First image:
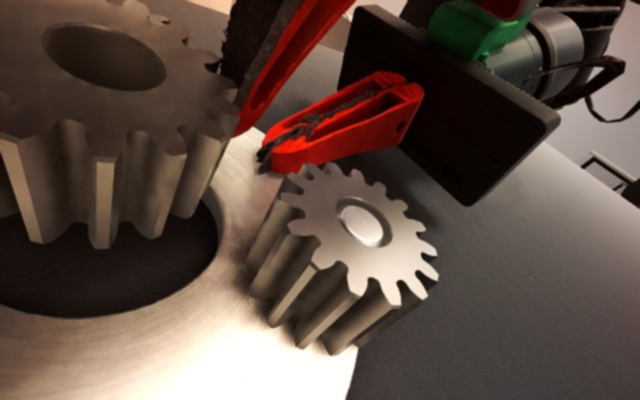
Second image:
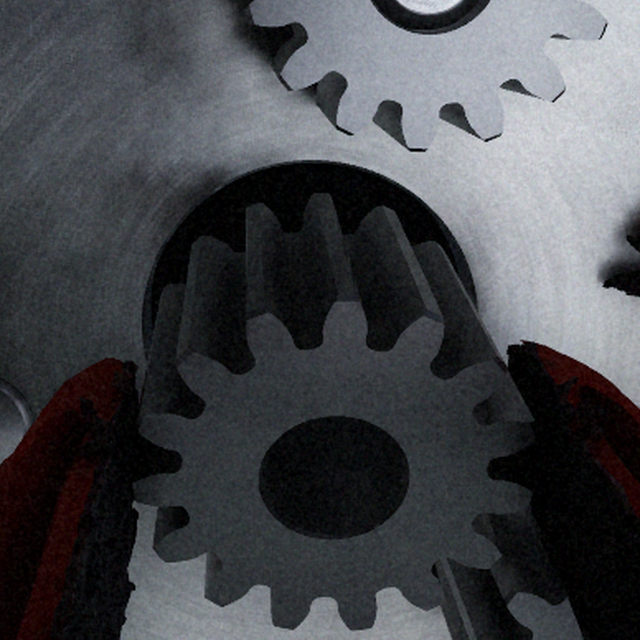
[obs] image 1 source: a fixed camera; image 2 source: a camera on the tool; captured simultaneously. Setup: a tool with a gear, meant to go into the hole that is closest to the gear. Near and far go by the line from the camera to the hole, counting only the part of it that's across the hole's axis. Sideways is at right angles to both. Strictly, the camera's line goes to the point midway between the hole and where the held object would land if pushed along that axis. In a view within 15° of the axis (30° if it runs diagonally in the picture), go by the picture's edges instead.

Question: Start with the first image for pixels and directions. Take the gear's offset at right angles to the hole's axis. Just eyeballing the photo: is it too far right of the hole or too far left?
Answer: It's too far left.

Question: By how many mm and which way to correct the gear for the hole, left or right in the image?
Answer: 1.6 mm right

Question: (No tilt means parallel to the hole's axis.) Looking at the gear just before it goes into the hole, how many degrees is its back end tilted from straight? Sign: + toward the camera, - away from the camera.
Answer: +10°

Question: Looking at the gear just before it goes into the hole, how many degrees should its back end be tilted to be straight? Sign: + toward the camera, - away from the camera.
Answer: -10°

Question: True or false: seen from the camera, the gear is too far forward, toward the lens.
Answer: False

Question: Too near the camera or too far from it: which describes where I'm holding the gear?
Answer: Too far from it.

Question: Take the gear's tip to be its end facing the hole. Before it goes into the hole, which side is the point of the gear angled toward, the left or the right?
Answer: It's angled toward the left.

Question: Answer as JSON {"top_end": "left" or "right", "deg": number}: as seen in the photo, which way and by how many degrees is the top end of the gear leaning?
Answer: {"top_end": "right", "deg": 2}

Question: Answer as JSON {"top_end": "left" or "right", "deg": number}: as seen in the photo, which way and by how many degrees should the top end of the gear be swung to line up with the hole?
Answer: {"top_end": "left", "deg": 2}
